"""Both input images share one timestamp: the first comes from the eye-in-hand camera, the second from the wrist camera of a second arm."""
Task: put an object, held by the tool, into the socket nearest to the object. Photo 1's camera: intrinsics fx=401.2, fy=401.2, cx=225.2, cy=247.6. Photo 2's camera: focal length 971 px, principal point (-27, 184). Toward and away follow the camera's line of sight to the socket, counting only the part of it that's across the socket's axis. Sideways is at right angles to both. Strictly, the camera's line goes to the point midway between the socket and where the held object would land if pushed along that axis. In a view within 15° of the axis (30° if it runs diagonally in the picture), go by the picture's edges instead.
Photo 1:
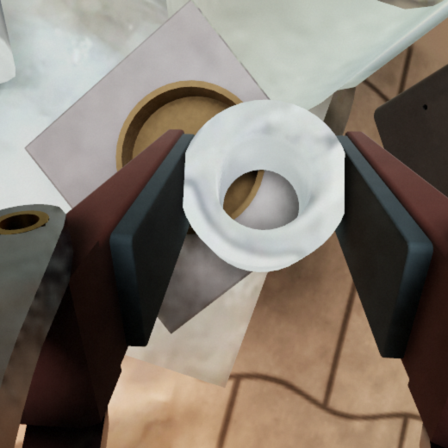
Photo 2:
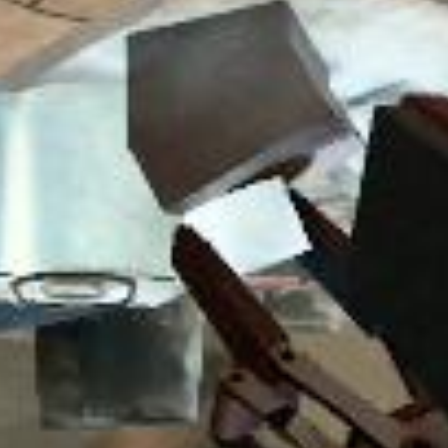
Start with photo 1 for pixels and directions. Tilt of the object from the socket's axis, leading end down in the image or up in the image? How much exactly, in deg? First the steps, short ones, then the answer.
Leading end at (260, 206)
20 mm back along its center line: (262, 189)
If it were straight, that would be at (260, 205)
The difference has a component of 15.9 px up in the image
At about 4.18 px/mm, that's 15.9 / 4.18 = 3.8 mm
Its tail end leans asin(3.8 / 20) = 11° that way, so its leading end points down in the image
Answer: 11° down
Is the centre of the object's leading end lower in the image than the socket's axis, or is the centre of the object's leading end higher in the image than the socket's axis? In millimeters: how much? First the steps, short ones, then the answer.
Leading end at (260, 206), socket at (189, 158)
Gap along the axis ≈ 4.2 mm
Pushed straight in, it lands at (260, 206)
Its miss has a component of 48.7 px down in the image
Scale that way ≈ 3.35 px/mm
Offset = 48.7 / 3.35 = 14.5 mm
Answer: 14.5 mm lower
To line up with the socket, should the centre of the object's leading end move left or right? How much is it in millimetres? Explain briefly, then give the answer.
Leading end at (260, 206), socket at (189, 158)
Gap along the axis ≈ 4.2 mm
Pushed straight in, it lands at (260, 206)
Its miss has a component of 71.5 px right
Scale that way ≈ 3.3 px/mm
Offset = 71.5 / 3.3 = 21.7 mm
Answer: 21.7 mm left
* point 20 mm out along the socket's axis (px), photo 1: (175, 147)
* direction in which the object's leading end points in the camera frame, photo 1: [0.06, 0.10, 0.99]
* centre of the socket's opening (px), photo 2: (261, 186)
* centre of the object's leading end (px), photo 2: (230, 197)
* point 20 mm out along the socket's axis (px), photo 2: (287, 230)
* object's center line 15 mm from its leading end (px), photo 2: (247, 235)
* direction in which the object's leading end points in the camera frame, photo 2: [-0.34, -0.92, 0.19]
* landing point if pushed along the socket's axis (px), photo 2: (225, 188)
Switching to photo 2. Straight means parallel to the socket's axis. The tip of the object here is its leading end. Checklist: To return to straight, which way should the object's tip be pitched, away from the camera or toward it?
The tip should be pitched 9° away from the camera.
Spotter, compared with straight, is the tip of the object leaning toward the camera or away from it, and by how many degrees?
Toward the camera, 9°
